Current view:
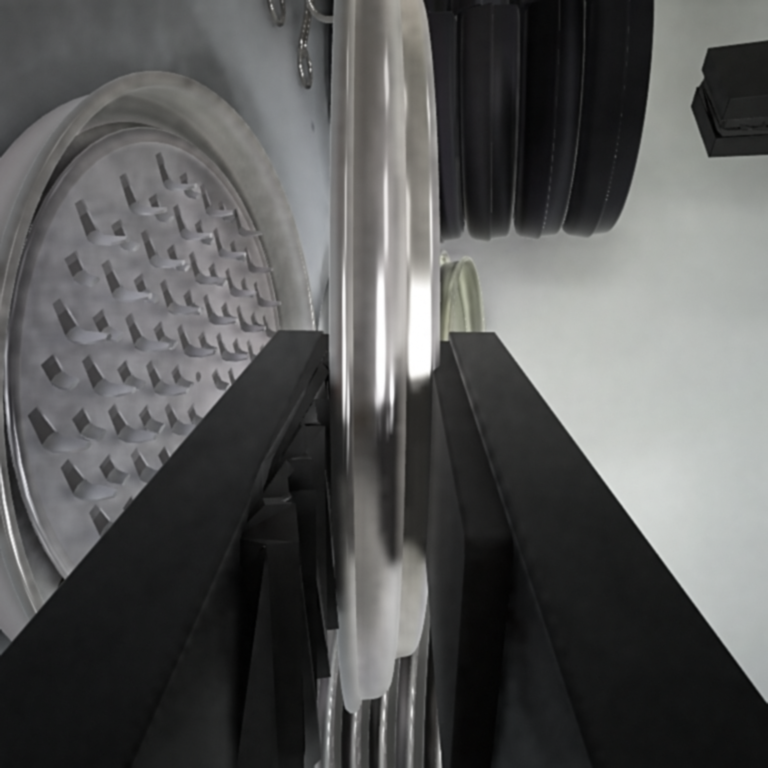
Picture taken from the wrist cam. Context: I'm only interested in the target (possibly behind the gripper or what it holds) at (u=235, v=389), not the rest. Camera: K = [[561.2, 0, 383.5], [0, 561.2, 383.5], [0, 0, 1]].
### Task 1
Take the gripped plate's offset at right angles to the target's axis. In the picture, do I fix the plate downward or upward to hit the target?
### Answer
Fix it downward in the picture.
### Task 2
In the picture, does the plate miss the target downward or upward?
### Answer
It misses upward in the picture.
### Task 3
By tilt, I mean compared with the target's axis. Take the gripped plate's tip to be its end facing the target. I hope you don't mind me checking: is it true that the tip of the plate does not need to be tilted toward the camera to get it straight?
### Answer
Yes
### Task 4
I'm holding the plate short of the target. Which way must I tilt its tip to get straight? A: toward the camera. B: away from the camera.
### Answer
B
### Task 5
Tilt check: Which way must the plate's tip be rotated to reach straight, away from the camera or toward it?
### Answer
The tip must be rotated 12° away from the camera.
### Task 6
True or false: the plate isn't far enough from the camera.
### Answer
True
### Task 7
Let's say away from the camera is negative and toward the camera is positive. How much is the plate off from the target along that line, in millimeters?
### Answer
+8 mm
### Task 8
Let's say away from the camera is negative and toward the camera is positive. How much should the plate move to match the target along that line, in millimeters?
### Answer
-8 mm
